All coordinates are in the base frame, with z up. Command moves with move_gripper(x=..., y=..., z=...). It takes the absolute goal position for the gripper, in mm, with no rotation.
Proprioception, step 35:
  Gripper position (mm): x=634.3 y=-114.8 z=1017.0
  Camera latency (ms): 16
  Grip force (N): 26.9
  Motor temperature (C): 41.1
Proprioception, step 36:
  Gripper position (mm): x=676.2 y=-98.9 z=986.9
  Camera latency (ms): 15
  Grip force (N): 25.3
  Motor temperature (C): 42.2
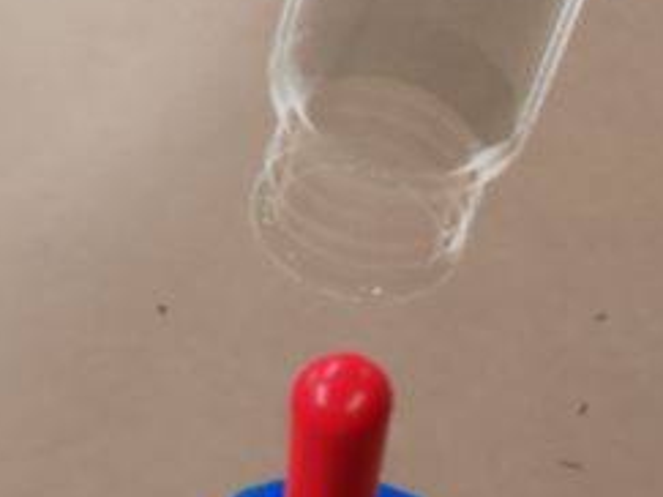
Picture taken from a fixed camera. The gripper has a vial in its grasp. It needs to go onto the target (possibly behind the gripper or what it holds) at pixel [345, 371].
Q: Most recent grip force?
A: 25.3 N
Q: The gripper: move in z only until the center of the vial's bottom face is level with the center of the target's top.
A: move_gripper(x=676.2, y=-98.9, z=959.3)
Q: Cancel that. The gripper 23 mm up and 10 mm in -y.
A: move_gripper(x=676.2, y=-108.9, z=1009.9)
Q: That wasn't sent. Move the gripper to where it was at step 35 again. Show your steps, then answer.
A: Now at x=676.2 y=-98.9 z=986.9
Move by x=-41.9 y=-15.9 z=30.1
x: 676.2 - 41.9 = 634.3
y: -98.9 - 15.9 = -114.8
z: 986.9 + 30.1 = 1017.0
Final answer: move_gripper(x=634.3, y=-114.8, z=1017.0)
